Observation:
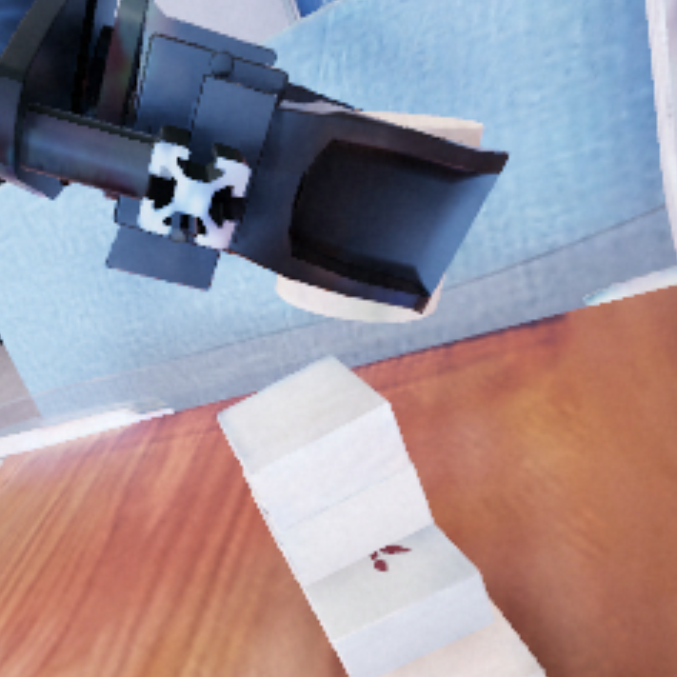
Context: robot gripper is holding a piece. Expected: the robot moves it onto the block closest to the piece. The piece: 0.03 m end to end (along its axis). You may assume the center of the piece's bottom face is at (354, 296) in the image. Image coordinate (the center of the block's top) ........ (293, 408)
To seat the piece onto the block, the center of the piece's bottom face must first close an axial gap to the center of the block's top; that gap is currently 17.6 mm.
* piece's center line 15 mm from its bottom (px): (370, 212)
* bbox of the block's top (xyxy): [214, 352, 391, 475]
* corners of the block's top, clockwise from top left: (214, 414), (330, 352), (391, 402), (249, 475)
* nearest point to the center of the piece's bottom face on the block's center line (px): (261, 337)
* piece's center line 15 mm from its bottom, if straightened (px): (327, 221)
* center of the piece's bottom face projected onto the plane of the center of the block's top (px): (381, 373)
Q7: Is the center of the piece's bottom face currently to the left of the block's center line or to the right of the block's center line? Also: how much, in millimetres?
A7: right, 18.6 mm
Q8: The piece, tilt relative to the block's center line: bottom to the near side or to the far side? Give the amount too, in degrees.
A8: near side, 2 degrees
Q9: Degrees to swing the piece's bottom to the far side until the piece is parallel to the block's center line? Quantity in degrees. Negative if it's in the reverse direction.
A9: 2
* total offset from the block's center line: 18.6 mm
